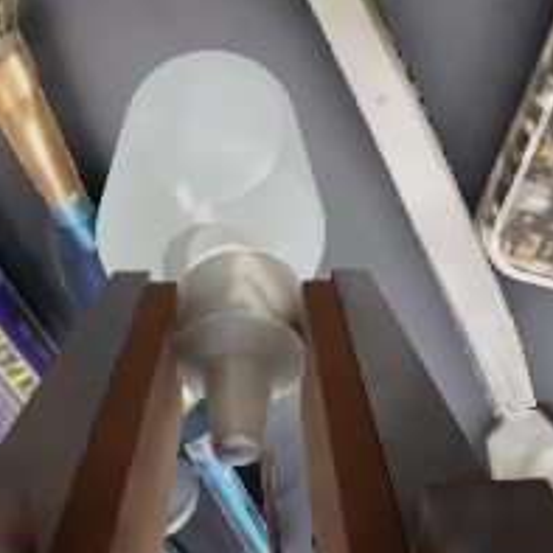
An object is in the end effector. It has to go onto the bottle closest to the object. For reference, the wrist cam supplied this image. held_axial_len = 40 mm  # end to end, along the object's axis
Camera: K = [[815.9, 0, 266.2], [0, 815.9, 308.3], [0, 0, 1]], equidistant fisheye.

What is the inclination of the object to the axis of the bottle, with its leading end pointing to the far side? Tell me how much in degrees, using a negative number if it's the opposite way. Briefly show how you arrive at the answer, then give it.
Leading end at (242, 300)
20 mm back along its center line: (235, 452)
If it were straight, that would be at (254, 426)
The difference has a component of 27.3 px to the far side
At about 8.94 px/mm, that's 27.3 / 8.94 = 3.1 mm
Its rear end leans asin(3.1 / 20) = 9° that way, so its leading end points to the near side
Final answer: -9

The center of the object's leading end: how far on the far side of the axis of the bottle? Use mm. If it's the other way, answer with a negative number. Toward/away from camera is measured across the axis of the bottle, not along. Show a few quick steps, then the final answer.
Leading end at (242, 300), bottle at (233, 285)
Gap along the axis ≈ 2.6 mm
Pushed straight on, it lands at (240, 287)
Its miss has a component of 2.4 px to the far side
Scale that way ≈ 8.19 px/mm
Offset = 2.4 / 8.19 = 0.3 mm
Final answer: 0.3
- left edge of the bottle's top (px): (187, 289)
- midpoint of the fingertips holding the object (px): (241, 346)
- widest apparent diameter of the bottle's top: 92 px
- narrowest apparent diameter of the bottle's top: 79 px
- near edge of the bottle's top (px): (229, 244)
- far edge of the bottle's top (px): (236, 323)
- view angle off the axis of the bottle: 30°
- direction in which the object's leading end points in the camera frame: [0.01, -0.66, 0.75]
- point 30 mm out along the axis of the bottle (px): (249, 486)
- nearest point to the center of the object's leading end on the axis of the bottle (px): (234, 298)
